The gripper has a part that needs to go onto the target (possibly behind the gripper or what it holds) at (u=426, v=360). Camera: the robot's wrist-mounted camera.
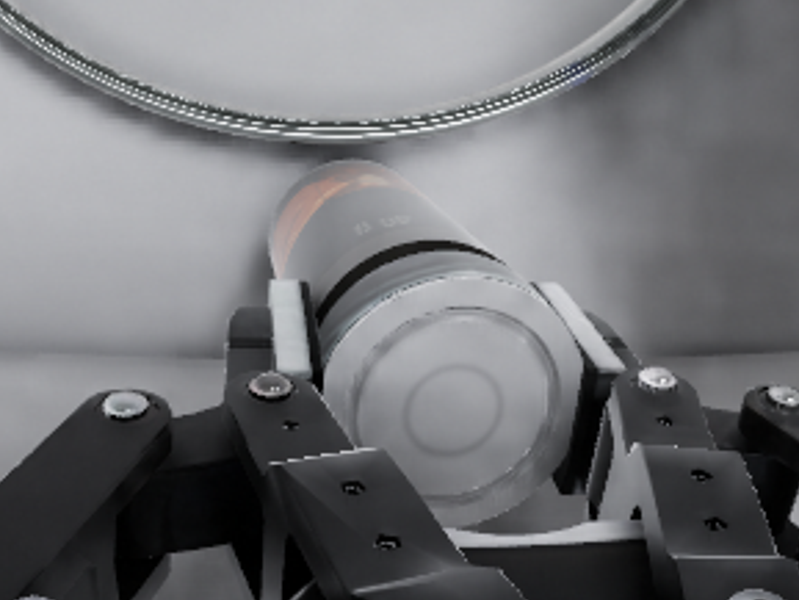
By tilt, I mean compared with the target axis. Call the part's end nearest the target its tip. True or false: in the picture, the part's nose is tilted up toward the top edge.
True
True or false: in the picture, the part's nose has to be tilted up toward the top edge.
False
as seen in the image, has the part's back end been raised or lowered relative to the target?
it's been lowered.
